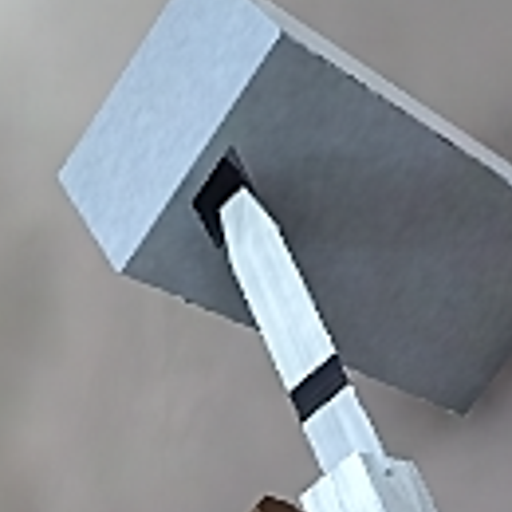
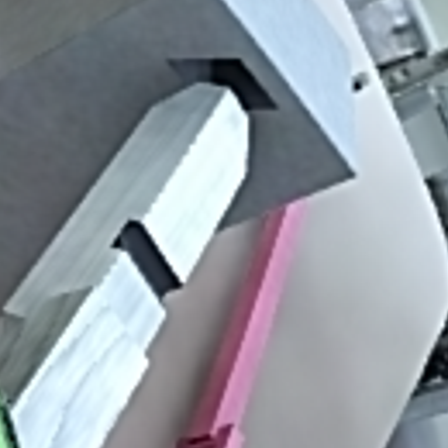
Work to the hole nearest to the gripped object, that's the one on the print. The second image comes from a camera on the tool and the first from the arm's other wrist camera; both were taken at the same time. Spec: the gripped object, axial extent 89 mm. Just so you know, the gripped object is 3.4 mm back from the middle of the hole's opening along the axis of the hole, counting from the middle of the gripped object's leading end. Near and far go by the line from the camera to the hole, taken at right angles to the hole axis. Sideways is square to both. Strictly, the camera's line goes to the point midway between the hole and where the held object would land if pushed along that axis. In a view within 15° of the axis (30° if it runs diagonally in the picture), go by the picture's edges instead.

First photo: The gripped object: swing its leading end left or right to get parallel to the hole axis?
Left
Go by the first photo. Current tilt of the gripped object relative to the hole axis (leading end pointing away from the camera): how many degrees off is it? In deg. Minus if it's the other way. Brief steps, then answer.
If it were straight, the gripped object would be seen about 37° from end-on
It's seen about 52° from end-on
Its rear end leans 52 - 37 = 15° away from the camera, so its leading end points toward the camera
Answer: -15
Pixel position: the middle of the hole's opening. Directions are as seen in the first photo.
(224, 198)
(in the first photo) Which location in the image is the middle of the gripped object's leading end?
(234, 206)
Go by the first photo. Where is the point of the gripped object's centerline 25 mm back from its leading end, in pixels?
(287, 320)
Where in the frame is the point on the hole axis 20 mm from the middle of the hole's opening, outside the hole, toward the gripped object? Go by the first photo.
(272, 258)
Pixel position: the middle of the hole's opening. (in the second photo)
(223, 84)
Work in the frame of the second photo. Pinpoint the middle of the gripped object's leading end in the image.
(224, 100)
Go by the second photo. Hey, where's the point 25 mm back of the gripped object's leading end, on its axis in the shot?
(167, 190)
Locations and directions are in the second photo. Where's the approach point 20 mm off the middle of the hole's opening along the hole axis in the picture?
(217, 171)
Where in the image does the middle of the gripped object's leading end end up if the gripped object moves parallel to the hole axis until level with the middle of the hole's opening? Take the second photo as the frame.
(224, 87)
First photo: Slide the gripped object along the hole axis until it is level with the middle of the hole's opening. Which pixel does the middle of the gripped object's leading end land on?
(227, 196)
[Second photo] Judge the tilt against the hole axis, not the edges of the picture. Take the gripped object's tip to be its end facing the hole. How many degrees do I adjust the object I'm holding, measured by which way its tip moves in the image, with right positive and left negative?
-16°
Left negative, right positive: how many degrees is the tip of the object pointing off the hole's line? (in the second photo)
16°
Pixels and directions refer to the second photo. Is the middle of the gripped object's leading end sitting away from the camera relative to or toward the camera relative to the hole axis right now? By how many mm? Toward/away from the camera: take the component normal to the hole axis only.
Away, 0.5 mm
